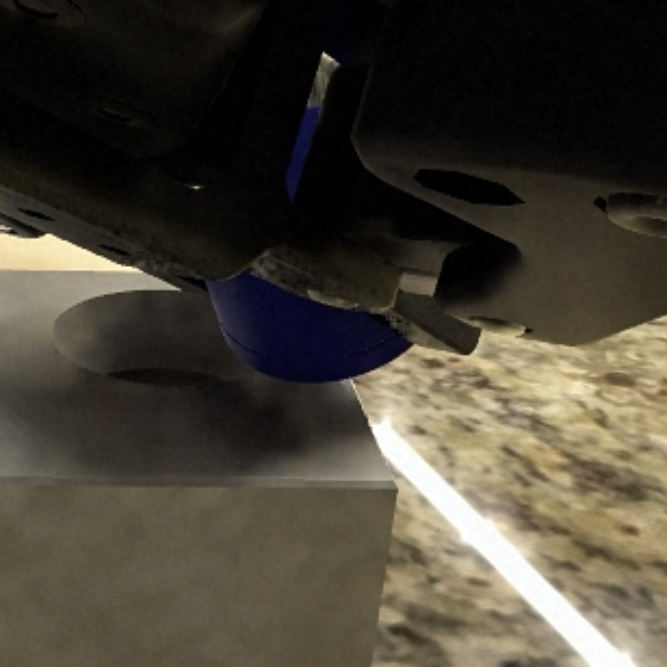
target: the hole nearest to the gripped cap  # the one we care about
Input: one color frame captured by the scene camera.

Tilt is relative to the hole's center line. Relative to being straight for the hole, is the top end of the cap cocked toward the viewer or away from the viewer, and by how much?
Toward the viewer, 23°

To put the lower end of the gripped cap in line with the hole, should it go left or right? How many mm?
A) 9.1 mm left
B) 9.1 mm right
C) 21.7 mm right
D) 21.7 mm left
D

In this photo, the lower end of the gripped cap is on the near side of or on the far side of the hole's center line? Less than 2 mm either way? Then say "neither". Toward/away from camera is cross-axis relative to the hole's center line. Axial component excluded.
Near side

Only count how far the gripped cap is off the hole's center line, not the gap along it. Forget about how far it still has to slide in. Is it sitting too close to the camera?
Yes

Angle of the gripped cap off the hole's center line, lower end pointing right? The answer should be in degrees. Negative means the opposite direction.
16

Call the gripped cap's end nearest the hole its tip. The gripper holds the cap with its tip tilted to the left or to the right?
The tip is tilted to the right.

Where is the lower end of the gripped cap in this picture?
[329, 299]

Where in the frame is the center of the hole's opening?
[167, 333]

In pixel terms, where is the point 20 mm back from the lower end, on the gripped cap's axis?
[302, 186]

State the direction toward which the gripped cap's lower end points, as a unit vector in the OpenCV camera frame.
[0.28, 0.62, 0.73]

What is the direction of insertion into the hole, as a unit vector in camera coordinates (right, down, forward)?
[-0.03, 0.88, 0.47]

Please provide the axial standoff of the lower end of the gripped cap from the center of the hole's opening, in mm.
8.3 mm

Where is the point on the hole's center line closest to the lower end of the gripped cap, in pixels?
[170, 278]

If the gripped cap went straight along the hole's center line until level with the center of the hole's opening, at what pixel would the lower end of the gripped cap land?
[323, 355]
